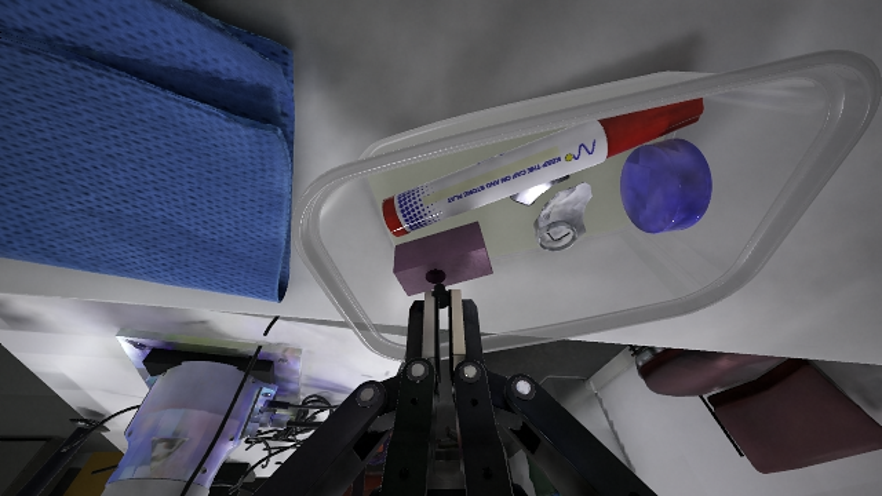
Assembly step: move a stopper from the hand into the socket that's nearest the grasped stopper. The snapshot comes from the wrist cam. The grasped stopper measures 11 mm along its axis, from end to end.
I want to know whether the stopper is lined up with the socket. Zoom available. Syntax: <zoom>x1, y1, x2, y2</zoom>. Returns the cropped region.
<zoom>370, 200, 510, 340</zoom>
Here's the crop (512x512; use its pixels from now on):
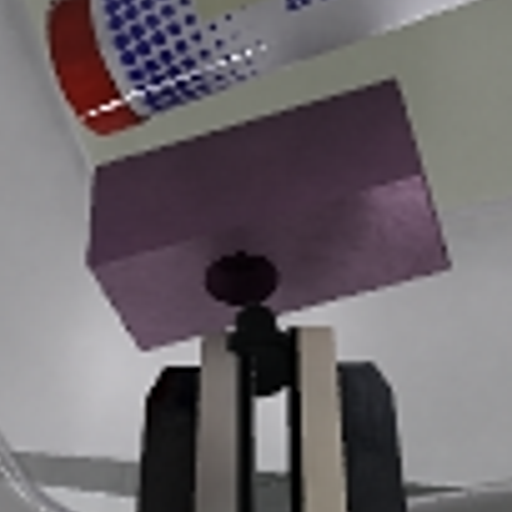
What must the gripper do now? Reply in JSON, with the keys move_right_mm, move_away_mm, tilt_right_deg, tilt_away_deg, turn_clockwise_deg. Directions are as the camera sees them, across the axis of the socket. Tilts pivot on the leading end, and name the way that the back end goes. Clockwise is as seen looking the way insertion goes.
{"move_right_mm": -1.5, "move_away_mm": 0.1, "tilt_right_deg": 0, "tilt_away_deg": 11, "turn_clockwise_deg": 0}
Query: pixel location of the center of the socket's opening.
(241, 280)
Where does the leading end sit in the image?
(255, 317)
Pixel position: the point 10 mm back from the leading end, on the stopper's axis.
(259, 365)
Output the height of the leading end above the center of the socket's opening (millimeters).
7
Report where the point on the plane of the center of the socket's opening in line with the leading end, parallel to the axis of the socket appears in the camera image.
(251, 279)
